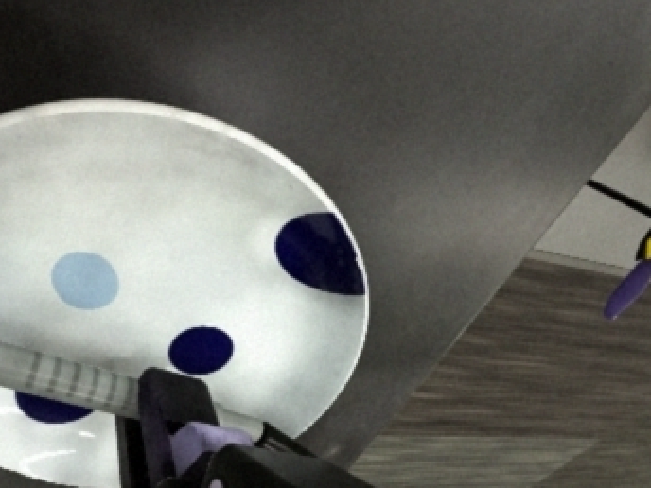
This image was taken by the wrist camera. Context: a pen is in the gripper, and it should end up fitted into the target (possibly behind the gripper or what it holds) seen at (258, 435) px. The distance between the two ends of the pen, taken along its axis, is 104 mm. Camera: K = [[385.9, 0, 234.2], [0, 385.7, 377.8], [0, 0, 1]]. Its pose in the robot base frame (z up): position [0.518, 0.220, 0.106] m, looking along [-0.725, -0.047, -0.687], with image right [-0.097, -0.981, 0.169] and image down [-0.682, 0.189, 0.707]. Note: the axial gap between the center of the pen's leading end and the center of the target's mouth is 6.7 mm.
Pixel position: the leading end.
(255, 429)

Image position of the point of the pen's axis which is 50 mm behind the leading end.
(122, 395)

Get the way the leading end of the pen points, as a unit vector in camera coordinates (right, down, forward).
[0.79, 0.27, 0.55]

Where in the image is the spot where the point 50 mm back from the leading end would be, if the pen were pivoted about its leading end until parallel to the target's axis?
(139, 352)

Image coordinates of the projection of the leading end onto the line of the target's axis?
(246, 427)

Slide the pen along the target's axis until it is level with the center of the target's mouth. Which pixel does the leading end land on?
(267, 438)

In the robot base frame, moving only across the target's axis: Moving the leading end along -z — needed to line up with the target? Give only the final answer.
Yes

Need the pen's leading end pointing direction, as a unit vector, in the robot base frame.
[-0.66, -0.75, -0.05]

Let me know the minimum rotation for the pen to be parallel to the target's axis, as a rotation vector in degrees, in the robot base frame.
[-9, 9, -10]

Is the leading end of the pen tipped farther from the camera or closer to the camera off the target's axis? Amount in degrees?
Farther, 5 deg

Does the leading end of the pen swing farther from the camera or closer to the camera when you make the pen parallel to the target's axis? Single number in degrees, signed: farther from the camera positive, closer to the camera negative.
-5

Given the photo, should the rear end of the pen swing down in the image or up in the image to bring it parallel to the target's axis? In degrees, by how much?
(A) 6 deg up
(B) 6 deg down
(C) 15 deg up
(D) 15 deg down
C

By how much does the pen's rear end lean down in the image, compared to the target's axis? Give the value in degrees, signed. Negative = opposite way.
15

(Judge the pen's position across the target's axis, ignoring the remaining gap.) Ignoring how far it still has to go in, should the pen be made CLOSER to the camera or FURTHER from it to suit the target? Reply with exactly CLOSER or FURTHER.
FURTHER

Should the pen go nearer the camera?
No

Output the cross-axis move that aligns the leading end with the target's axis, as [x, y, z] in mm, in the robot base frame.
[-3.1, 2.8, -4.1]
